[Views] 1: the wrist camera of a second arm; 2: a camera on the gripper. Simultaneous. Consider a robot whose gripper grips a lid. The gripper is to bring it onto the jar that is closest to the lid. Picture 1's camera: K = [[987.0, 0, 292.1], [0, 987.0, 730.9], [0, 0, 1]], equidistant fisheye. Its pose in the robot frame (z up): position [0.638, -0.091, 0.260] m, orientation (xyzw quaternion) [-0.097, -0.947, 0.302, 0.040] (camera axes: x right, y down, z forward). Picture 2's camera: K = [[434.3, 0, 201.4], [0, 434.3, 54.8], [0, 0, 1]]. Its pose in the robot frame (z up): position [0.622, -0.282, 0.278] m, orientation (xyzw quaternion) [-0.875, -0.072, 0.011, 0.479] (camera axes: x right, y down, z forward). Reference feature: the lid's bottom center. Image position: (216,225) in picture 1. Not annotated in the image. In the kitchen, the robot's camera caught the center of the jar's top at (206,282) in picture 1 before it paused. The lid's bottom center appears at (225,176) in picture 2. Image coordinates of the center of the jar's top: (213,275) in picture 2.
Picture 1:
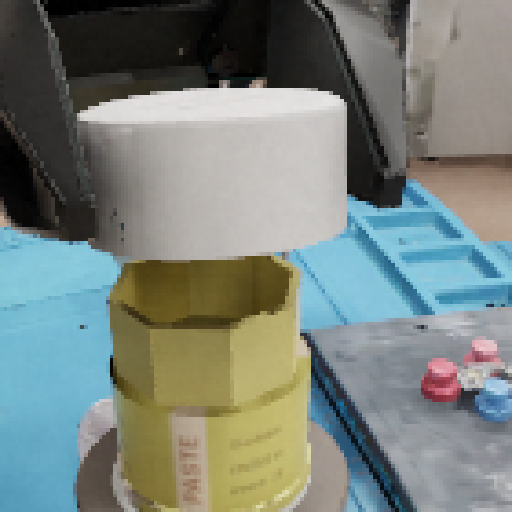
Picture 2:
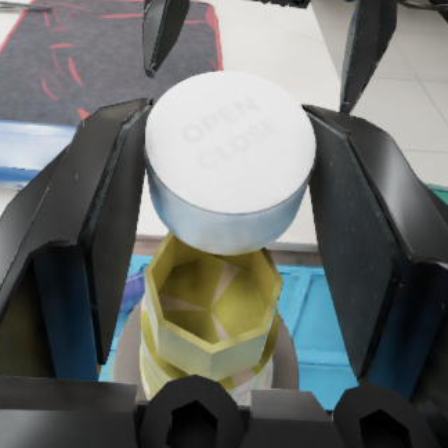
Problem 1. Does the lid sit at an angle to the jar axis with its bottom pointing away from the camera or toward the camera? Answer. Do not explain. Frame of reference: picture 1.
Toward

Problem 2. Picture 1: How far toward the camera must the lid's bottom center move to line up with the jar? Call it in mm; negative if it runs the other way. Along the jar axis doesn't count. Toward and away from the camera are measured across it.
-14

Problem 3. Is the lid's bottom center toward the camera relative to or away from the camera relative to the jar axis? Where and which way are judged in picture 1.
Toward

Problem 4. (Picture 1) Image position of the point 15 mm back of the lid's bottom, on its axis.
(210,118)

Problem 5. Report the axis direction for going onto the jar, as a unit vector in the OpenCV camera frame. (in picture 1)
[-0.02, 0.58, 0.81]

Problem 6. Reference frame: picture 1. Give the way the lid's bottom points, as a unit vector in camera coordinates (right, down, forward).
[0.02, 0.73, 0.68]

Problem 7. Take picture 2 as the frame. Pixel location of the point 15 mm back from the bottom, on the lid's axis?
(229,138)

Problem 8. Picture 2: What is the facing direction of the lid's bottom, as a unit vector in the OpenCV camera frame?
[-0.02, 0.72, 0.70]

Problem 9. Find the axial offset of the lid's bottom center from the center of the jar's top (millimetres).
16 mm

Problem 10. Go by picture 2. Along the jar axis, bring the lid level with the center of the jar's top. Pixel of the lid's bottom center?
(220,222)

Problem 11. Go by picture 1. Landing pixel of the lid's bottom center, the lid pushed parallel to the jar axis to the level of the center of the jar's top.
(219,326)
